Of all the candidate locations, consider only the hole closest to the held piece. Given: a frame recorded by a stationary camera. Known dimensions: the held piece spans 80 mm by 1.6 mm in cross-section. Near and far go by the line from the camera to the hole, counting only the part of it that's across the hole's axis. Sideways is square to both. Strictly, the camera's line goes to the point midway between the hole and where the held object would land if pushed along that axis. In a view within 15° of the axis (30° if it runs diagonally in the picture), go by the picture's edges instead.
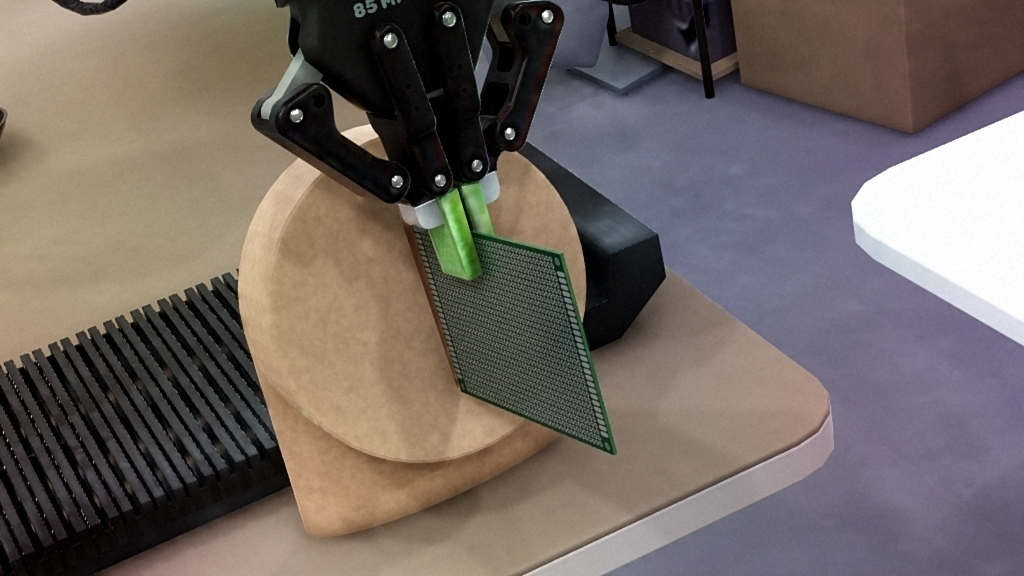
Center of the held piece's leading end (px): (437, 304)
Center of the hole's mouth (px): (432, 296)
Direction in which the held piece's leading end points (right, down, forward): [-0.49, -0.15, 0.86]
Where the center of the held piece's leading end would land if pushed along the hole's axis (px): (432, 303)
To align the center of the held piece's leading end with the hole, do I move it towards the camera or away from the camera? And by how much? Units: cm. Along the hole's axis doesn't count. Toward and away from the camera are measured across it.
Towards, 0.1 cm
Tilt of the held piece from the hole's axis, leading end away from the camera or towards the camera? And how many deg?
Towards, 7.4°
